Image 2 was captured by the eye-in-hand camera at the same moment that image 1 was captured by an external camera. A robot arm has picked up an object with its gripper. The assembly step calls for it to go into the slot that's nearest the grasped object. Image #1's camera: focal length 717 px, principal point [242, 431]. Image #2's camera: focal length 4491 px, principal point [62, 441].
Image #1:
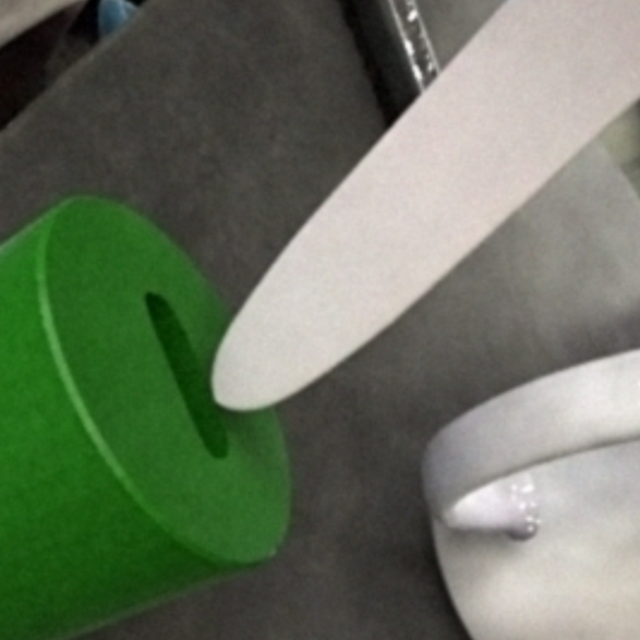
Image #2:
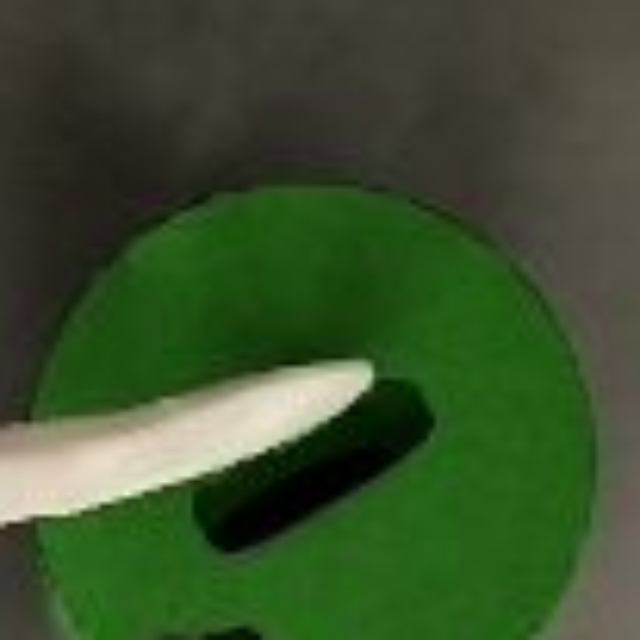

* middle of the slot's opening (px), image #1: [189, 374]
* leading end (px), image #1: [220, 400]
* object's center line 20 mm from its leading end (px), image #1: [345, 273]
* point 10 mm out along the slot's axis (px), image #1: [265, 334]
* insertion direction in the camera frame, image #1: [-0.83, 0.40, 0.39]
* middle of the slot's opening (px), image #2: [309, 459]
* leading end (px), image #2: [331, 402]
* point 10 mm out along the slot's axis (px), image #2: [312, 439]
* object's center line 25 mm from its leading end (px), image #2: [266, 416]
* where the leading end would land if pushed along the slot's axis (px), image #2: [331, 404]
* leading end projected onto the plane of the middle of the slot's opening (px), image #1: [213, 404]

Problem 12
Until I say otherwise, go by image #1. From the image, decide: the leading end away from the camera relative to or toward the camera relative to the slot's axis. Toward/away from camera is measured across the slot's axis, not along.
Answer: away

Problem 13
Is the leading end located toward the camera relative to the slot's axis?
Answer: no

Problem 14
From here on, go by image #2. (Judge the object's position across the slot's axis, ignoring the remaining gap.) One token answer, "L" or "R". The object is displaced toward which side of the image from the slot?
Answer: R
